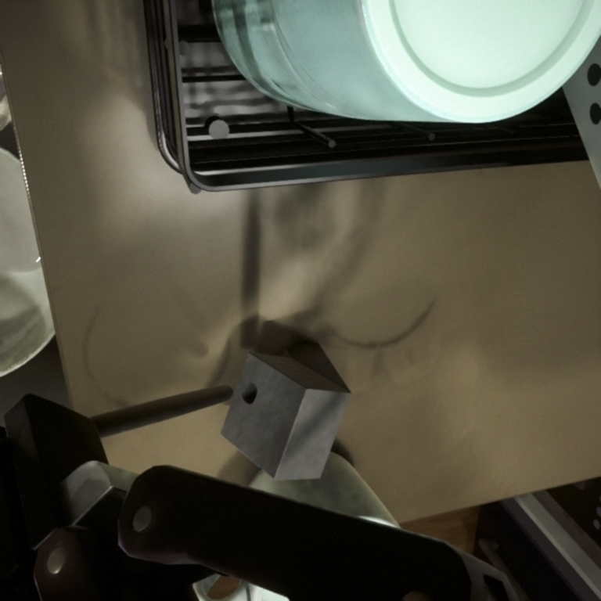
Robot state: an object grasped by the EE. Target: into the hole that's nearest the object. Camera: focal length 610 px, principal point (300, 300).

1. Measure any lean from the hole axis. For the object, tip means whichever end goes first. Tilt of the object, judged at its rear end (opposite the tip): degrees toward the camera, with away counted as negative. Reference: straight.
35.8°
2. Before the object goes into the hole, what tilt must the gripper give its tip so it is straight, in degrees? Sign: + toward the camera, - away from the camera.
+35.8°
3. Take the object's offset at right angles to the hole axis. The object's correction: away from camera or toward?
Toward the camera.
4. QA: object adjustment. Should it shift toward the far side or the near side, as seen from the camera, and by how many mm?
Near side, 6.9 mm
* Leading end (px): (225, 392)
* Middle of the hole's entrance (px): (249, 392)
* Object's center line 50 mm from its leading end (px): (192, 401)
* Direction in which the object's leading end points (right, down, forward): [0.15, 0.08, 0.99]
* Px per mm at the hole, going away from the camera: 1.3
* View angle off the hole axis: 48.8°
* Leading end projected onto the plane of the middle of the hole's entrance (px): (240, 393)
